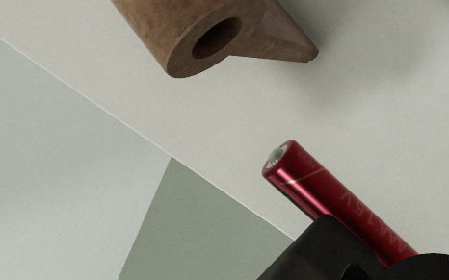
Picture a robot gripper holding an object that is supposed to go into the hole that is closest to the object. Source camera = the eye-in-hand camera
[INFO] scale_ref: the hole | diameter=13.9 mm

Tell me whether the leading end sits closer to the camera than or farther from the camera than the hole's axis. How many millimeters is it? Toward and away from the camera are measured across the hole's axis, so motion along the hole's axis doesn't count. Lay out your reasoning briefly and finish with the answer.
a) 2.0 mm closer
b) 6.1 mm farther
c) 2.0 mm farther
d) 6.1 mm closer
Leading end at (272, 153), hole at (217, 38)
Gap along the axis ≈ 29.4 mm
Pushed straight in, it lands at (189, 46)
Its miss has a component of 10.5 px closer to the camera
Scale that way ≈ 1.73 px/mm
Offset = 10.5 / 1.73 = 6.1 mm
Final answer: d
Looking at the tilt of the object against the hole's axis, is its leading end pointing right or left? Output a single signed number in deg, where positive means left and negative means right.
+9
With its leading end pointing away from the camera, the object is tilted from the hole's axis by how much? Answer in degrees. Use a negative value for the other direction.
-27
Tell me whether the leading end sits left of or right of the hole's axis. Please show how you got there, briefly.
Leading end at (272, 153), hole at (217, 38)
Gap along the axis ≈ 29.4 mm
Pushed straight in, it lands at (189, 46)
Its miss has a component of 27.3 px left
Scale that way ≈ 4.62 px/mm
Offset = 27.3 / 4.62 = 5.9 mm
Final answer: Left
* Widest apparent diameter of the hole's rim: 62 px
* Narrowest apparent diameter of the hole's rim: 23 px
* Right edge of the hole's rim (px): (242, 18)
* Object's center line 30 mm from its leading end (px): (372, 242)
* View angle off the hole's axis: 69°
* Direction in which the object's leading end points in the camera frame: [-0.70, -0.65, -0.28]
